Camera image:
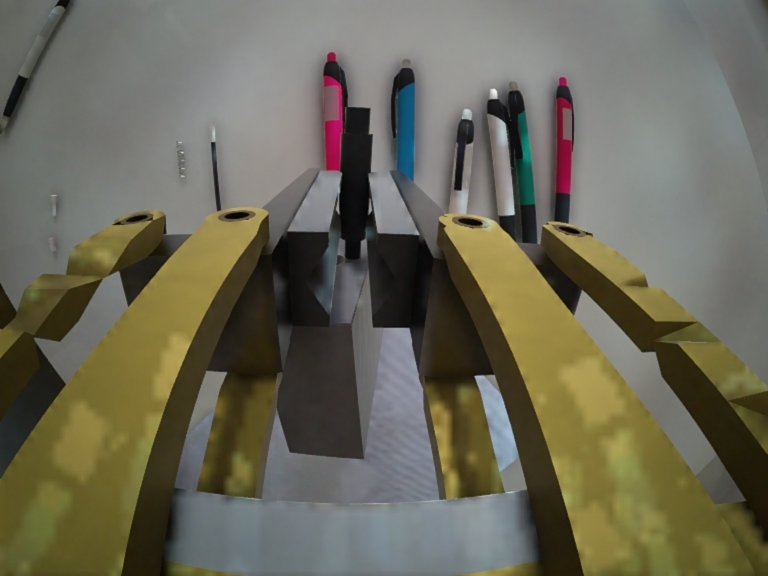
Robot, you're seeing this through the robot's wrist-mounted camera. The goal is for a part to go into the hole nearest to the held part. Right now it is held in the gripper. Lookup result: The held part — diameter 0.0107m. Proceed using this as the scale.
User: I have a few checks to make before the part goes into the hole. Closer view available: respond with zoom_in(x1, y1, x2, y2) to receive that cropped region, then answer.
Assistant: zoom_in(310, 130, 450, 270)
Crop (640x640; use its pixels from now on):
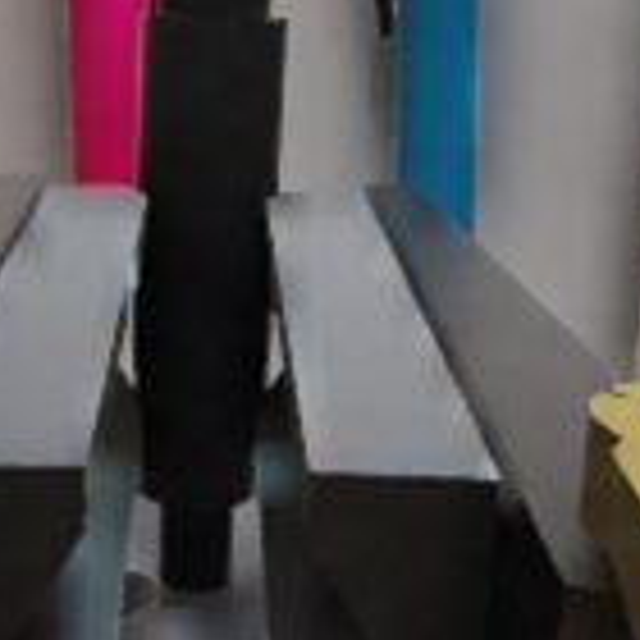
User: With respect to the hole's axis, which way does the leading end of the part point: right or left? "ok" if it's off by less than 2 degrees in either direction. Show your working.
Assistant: Leading end at (194, 578)
30 mm back along its center line: (206, 212)
If it were straight, that would be at (173, 212)
The difference has a component of 32.3 px right
At about 13.24 px/mm, that's 32.3 / 13.24 = 2.4 mm
Its tail end leans asin(2.4 / 30) = 5° that way, so its leading end points left
Answer: Left
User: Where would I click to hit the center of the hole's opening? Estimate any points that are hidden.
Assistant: (84, 595)
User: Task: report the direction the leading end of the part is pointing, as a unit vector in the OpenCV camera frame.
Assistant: [-0.06, 0.89, 0.44]
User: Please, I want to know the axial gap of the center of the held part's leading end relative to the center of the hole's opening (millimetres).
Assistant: 0.8 mm
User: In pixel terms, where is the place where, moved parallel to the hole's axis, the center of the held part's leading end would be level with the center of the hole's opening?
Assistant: (195, 588)
